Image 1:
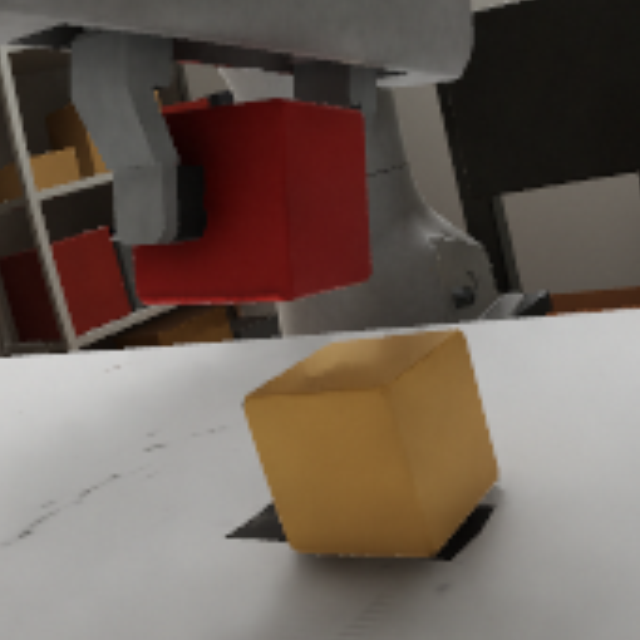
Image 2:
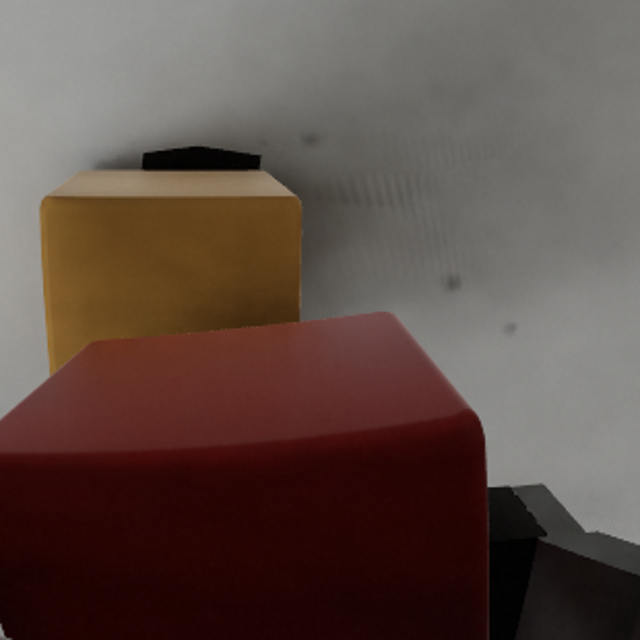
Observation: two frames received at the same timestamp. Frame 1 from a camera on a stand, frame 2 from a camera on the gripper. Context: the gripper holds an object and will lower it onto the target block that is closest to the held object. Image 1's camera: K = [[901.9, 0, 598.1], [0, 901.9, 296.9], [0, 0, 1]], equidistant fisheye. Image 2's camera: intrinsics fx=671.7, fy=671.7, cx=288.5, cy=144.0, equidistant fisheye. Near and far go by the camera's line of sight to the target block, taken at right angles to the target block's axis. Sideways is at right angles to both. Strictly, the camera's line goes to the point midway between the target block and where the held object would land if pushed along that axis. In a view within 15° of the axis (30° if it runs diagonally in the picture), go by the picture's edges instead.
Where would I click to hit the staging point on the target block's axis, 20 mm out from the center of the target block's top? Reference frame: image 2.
(173, 369)

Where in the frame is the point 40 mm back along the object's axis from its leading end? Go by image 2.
(245, 628)

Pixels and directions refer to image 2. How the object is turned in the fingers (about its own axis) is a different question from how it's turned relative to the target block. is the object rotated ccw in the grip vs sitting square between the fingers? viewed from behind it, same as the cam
yes

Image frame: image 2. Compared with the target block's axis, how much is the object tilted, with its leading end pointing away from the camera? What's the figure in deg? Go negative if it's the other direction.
7

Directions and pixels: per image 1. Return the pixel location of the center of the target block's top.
(353, 361)

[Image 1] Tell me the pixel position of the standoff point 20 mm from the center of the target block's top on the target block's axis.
(334, 290)

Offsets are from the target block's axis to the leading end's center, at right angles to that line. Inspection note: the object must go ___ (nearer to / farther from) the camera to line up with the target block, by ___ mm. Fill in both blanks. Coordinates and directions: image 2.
Nearer to, 16.9 mm

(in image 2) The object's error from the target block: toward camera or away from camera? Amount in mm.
Away from camera, 16.9 mm.

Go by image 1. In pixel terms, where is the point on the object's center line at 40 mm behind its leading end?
(248, 139)

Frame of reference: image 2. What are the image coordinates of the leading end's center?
(258, 470)

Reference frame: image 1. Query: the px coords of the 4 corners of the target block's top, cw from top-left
(236, 398), (330, 340), (466, 326), (384, 387)

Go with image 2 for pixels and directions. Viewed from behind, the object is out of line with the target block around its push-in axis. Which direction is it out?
Counterclockwise

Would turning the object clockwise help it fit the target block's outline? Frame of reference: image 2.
Yes.

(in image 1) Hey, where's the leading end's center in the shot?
(258, 292)

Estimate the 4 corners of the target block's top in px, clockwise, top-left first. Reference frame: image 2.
(37, 196), (304, 196), (299, 435), (55, 440)

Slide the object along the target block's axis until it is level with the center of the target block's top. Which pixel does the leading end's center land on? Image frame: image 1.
(282, 381)

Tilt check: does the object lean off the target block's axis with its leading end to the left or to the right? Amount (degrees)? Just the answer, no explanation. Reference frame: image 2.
right, 8°

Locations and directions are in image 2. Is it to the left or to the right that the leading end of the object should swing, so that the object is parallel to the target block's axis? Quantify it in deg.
left, 8°

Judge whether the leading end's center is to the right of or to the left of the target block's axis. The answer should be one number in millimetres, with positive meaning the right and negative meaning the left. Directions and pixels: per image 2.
10.7

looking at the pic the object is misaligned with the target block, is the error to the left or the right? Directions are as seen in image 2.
to the right

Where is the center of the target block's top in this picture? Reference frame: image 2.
(172, 326)

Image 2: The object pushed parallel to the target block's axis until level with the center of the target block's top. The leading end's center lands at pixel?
(241, 403)

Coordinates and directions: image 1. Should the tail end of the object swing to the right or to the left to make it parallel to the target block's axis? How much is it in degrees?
left, 11°
